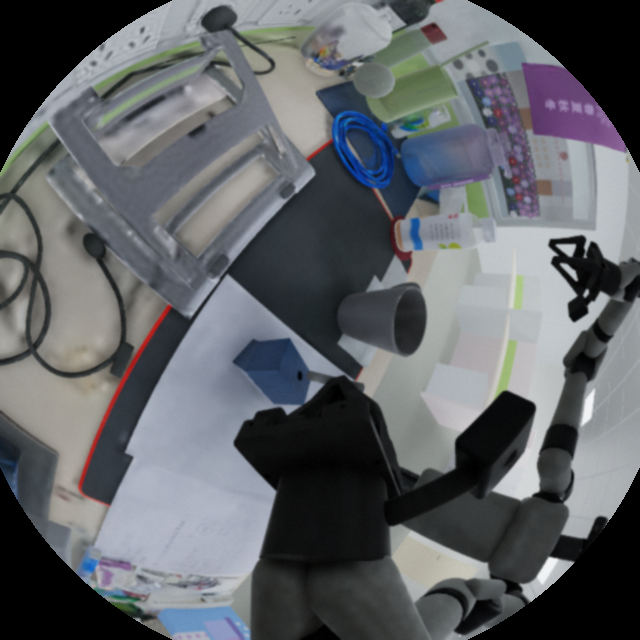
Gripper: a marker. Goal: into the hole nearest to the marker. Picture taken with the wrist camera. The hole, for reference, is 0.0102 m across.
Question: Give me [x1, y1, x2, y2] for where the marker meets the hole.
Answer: [270, 310, 370, 410]
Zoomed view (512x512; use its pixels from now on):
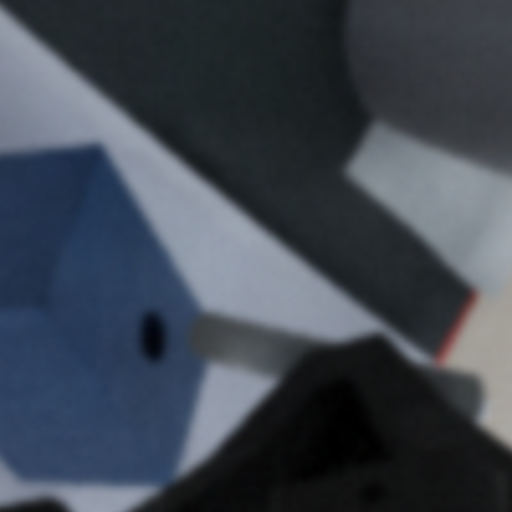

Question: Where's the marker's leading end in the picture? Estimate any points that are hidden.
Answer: [205, 334]

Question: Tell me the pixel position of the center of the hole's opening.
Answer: [153, 336]

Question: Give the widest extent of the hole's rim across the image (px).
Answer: 52 px

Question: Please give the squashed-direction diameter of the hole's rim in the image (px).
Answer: 25 px

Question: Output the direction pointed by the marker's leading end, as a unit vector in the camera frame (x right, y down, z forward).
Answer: [-0.64, 0.01, 0.77]

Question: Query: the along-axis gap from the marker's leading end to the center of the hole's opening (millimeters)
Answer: 9.8 mm

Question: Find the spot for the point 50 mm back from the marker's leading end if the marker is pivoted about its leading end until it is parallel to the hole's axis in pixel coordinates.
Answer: [463, 320]

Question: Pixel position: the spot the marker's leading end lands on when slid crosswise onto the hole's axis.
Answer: [199, 334]

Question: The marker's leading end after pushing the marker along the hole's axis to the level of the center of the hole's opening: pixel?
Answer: [159, 336]

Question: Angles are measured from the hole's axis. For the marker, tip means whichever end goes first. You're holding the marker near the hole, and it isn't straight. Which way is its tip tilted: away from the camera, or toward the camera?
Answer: away

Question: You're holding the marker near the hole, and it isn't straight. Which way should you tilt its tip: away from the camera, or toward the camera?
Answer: toward

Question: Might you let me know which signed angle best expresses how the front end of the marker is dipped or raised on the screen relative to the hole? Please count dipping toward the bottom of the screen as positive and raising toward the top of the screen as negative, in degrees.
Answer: -11°
